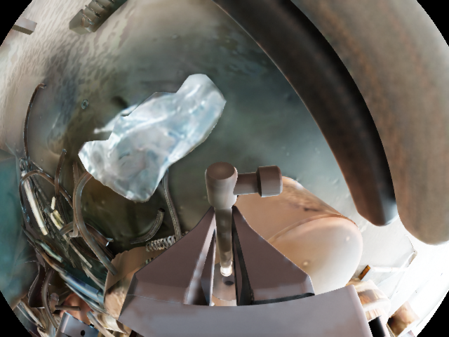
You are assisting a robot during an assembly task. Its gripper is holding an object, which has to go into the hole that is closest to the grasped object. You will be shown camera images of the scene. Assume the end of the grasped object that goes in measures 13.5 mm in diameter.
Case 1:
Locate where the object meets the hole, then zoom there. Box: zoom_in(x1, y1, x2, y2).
zoom_in(180, 230, 280, 330)
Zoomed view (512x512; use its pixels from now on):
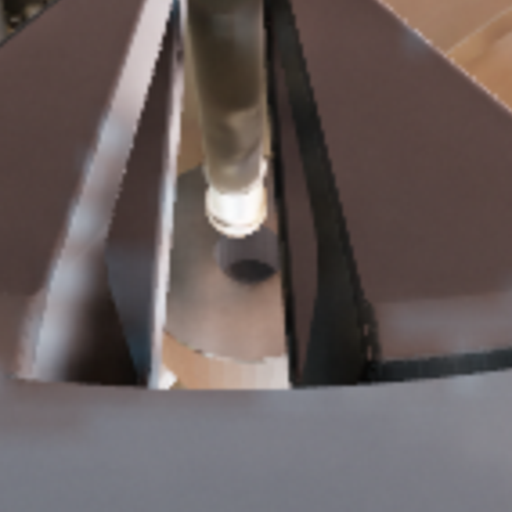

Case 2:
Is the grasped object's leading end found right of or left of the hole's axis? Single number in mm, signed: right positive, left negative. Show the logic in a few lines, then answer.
Leading end at (236, 211), hole at (249, 253)
Gap along the axis ≈ 25.3 mm
Pushed straight in, it lands at (237, 252)
Its miss has a component of 12.0 px left
Scale that way ≈ 4.0 px/mm
Offset = 12.0 / 4.0 = 3.0 mm
=> -3.0

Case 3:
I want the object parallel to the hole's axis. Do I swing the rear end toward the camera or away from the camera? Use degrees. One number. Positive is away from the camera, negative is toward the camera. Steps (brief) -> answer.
If it were straight, the object would be seen about 26° from end-on
It's seen about 17° from end-on
Its rear end leans 26 - 17 = 9° toward the camera, so its leading end points away from the camera
=> 9

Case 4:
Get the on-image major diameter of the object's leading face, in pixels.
57 px

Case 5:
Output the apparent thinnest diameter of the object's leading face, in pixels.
51 px

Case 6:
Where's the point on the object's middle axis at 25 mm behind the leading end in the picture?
(234, 176)

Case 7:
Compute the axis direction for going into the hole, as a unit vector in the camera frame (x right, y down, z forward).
[0.02, 0.86, 0.51]

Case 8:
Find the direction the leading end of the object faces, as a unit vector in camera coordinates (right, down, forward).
[0.03, 0.78, 0.63]
